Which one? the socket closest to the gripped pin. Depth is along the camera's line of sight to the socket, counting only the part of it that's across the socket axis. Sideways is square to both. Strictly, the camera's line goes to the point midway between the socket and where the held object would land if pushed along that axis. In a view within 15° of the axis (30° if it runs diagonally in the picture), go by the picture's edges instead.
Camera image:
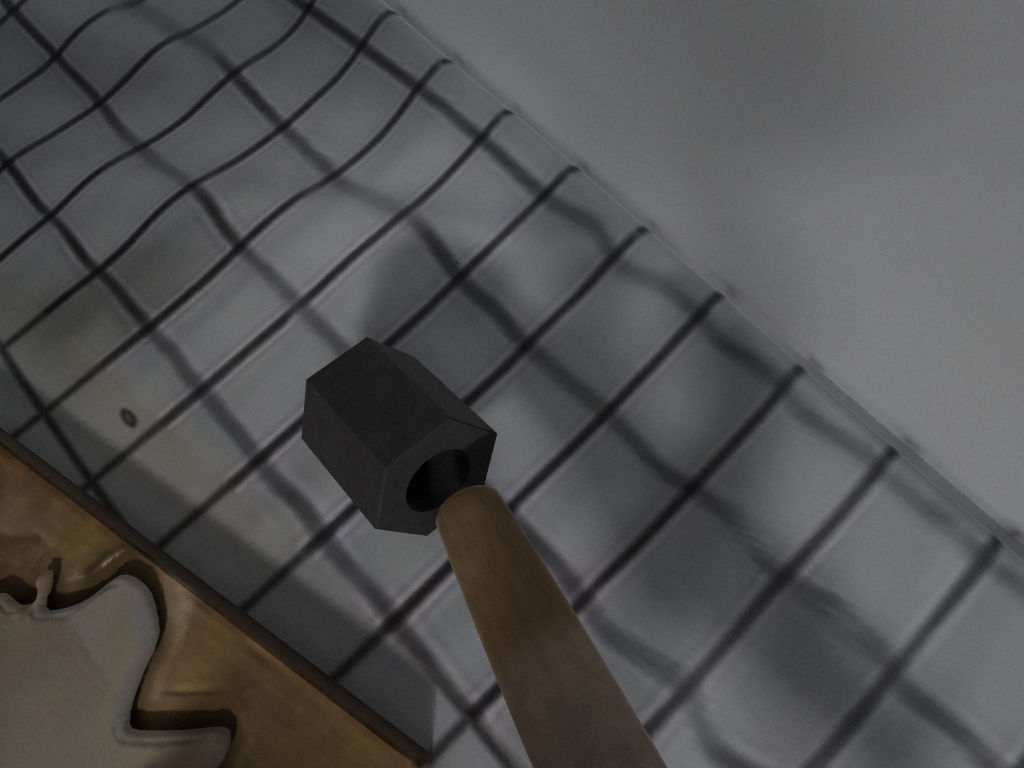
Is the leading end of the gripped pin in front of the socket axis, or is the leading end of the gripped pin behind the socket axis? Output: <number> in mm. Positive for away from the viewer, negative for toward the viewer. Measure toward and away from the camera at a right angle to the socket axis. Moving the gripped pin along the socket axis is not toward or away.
-2
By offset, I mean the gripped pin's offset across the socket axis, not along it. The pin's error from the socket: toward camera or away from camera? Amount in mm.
Toward camera, 2 mm.
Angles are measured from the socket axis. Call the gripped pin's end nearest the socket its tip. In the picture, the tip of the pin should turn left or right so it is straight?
left
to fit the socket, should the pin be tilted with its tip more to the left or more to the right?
left
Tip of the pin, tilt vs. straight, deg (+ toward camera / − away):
2°
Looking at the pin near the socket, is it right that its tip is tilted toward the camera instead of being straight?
Yes
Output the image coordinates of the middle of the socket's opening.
(438, 480)
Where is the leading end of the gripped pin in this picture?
(463, 500)
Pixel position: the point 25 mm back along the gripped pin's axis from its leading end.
(504, 582)
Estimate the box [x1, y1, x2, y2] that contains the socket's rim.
[405, 449, 470, 511]
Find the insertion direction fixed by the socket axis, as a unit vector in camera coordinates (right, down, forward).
[-0.62, -0.52, 0.58]
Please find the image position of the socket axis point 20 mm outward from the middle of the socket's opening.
(482, 527)
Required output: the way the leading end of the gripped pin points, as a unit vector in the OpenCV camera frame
[-0.43, -0.70, 0.57]
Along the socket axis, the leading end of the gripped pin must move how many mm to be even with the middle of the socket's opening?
12 mm
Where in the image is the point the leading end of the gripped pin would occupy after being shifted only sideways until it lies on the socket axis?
(463, 507)
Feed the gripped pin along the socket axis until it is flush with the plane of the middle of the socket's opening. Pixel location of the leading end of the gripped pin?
(438, 474)
